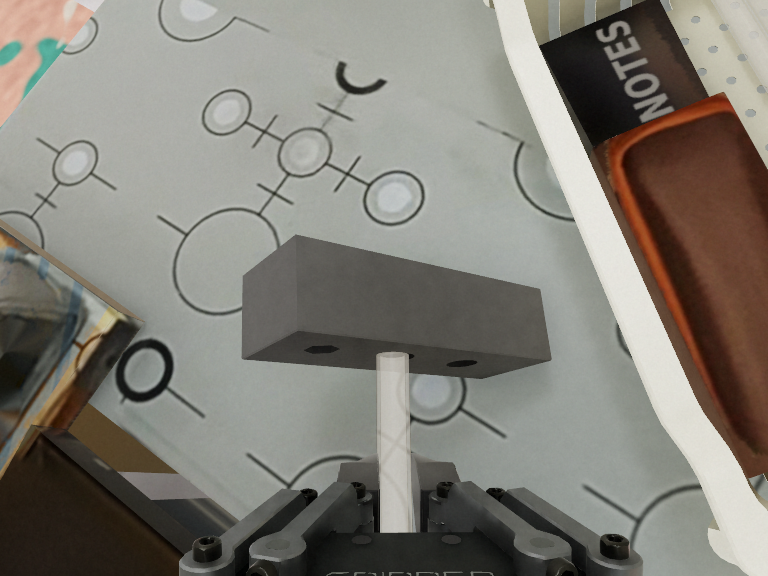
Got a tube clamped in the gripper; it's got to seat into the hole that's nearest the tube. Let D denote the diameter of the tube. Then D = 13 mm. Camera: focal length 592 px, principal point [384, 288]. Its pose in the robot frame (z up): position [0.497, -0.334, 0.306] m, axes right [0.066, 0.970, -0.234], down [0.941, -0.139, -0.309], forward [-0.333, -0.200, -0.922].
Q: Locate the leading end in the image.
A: [392, 355]
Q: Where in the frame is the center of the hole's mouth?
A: [397, 357]
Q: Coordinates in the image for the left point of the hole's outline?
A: [380, 358]
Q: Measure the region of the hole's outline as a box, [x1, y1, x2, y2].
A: [381, 353, 414, 361]
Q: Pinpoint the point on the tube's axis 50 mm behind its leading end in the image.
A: [394, 487]
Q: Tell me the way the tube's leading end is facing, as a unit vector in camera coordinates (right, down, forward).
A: [-0.01, -0.95, 0.32]
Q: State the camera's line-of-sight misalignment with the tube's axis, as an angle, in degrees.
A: 78°
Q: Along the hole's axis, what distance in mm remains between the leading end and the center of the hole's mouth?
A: 1 mm
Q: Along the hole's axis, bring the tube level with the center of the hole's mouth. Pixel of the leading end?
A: [392, 354]
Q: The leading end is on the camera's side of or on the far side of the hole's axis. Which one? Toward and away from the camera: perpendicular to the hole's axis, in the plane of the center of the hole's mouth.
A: camera's side
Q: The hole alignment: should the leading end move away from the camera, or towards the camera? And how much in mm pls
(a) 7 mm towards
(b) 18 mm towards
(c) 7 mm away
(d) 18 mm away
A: c
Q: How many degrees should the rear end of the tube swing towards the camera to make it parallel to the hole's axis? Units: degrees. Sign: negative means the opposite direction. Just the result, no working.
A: 1
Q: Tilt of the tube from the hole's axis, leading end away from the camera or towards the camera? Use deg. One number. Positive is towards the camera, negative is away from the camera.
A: 1
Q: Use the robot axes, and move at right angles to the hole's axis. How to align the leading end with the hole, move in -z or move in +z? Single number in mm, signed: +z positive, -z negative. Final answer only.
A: -7
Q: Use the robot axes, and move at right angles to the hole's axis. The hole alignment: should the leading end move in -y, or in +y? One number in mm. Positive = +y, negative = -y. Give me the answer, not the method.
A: 1
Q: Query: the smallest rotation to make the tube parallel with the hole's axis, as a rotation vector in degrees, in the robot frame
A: [0, 0, 3]
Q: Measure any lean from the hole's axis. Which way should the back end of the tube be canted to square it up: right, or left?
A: It should be canted right.
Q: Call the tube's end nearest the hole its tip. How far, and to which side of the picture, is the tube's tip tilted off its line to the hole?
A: 3° to the right
